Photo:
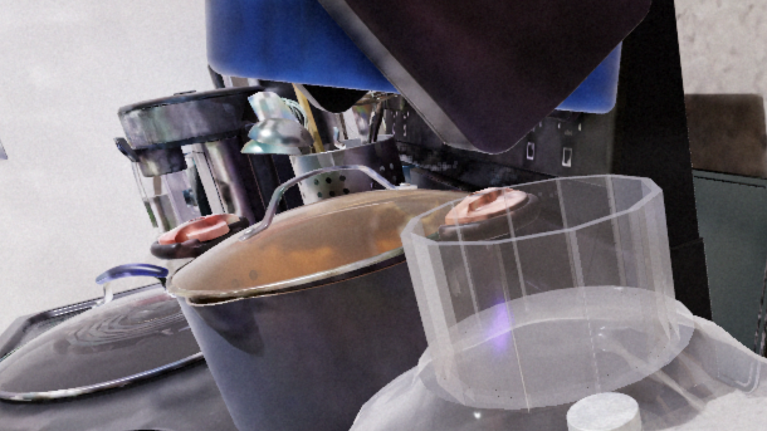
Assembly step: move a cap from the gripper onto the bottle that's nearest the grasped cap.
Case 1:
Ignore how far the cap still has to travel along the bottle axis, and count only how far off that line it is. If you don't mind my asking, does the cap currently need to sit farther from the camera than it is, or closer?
farther
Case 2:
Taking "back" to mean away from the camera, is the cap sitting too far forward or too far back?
too far forward
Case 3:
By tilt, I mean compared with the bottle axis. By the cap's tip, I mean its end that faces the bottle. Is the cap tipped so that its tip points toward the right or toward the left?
Its tip points toward the left.
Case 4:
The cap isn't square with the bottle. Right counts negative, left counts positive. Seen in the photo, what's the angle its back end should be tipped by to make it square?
15°
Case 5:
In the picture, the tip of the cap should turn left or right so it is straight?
right
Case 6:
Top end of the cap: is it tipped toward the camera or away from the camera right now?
away
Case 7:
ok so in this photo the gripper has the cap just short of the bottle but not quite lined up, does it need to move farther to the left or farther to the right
farther to the right
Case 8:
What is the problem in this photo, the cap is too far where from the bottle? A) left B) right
A
